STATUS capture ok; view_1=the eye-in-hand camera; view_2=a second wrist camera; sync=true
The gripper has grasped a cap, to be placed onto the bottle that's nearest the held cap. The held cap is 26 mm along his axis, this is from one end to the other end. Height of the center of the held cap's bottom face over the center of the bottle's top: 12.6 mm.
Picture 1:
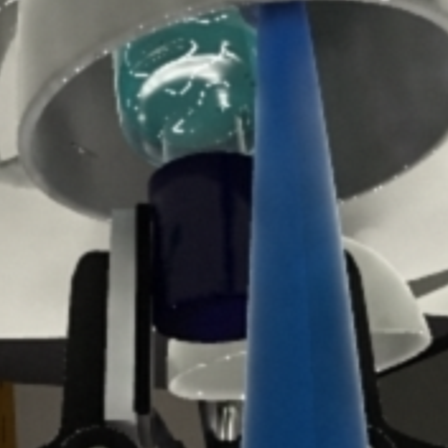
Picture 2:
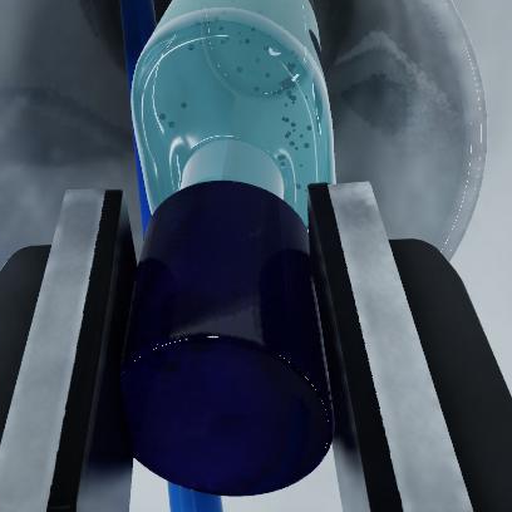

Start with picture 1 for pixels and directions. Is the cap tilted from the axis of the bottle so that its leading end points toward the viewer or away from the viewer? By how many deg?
5° away
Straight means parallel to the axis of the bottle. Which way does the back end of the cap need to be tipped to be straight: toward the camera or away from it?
The back end needs to be tipped away from the camera.
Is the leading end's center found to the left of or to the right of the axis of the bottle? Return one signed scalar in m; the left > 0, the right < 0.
-0.0001
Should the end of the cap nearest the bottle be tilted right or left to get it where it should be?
left
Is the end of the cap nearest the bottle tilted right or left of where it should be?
right
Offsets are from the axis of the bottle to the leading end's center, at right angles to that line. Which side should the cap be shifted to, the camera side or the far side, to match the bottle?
The far side, 1.9 mm.
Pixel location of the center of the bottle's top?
(200, 128)
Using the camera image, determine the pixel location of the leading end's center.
(209, 183)
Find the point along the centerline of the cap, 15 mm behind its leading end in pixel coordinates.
(217, 259)
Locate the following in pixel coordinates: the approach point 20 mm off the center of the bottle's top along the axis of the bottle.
(215, 225)
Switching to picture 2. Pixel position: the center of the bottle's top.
(232, 186)
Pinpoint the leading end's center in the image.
(227, 248)
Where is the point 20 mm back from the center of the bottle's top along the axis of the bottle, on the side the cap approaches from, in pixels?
(220, 271)
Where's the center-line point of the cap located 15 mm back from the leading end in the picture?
(222, 335)
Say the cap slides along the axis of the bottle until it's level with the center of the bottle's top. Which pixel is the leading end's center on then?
(234, 197)
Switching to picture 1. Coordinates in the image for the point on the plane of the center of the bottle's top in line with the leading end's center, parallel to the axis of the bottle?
(200, 123)
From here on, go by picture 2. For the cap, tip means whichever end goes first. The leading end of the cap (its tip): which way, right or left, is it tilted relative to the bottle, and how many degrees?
Left, 4°
